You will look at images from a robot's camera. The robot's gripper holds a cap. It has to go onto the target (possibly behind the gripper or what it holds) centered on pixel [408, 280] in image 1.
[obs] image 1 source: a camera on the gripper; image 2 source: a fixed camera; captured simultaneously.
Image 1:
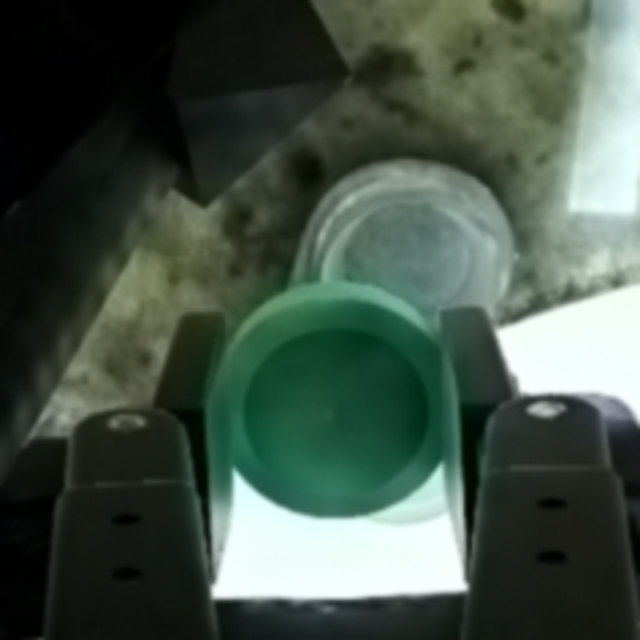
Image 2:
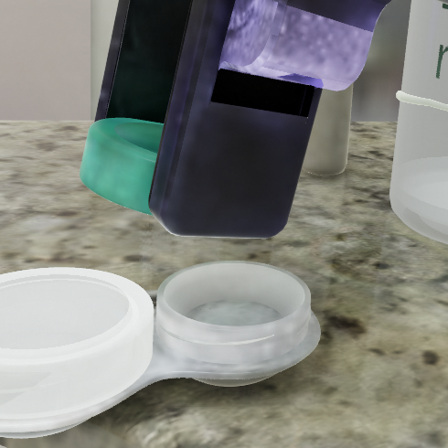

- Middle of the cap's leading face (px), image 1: (335, 389)
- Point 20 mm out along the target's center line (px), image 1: (415, 351)
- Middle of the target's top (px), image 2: (236, 290)
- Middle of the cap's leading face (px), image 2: (174, 192)
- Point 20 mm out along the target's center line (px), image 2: (243, 186)
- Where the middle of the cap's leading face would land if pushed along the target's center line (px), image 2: (170, 274)
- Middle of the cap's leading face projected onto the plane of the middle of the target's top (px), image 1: (336, 331)
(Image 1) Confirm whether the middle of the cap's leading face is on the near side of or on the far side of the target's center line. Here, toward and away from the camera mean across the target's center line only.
Far side
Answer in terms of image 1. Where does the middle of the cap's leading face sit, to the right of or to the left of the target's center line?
Left
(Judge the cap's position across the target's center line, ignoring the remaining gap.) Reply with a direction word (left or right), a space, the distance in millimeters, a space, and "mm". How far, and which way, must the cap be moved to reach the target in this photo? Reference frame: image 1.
right 10.6 mm
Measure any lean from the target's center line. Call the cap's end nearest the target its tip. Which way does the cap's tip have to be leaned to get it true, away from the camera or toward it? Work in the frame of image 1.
Toward
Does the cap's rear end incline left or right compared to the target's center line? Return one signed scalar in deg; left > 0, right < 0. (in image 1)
-1
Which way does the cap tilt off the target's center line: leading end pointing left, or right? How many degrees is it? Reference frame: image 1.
Left, 1°
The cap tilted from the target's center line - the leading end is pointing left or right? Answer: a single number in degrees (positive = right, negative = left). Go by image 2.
-11
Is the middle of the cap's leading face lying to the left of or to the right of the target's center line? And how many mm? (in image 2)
Left, 11.5 mm
